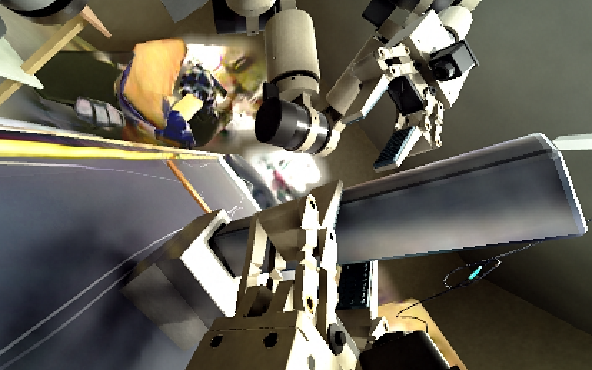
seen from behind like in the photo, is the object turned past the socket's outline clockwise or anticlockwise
clockwise
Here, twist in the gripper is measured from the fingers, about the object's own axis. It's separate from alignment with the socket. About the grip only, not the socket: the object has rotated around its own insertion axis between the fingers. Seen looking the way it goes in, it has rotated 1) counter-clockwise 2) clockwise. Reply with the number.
2
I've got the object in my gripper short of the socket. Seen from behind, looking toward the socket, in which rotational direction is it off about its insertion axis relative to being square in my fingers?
Clockwise
